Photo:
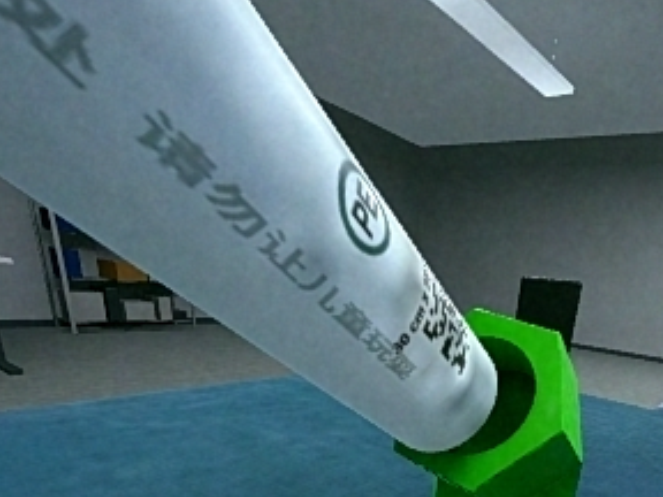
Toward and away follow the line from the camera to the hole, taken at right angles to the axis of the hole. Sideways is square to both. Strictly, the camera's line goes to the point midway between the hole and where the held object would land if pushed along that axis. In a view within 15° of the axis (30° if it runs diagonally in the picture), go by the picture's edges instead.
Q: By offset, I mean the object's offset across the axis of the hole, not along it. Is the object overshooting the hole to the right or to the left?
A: left
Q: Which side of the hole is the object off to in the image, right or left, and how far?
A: Left, 8 mm
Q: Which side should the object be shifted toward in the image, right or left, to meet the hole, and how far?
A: Right, 8 mm
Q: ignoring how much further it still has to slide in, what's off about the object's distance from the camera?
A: it's too far
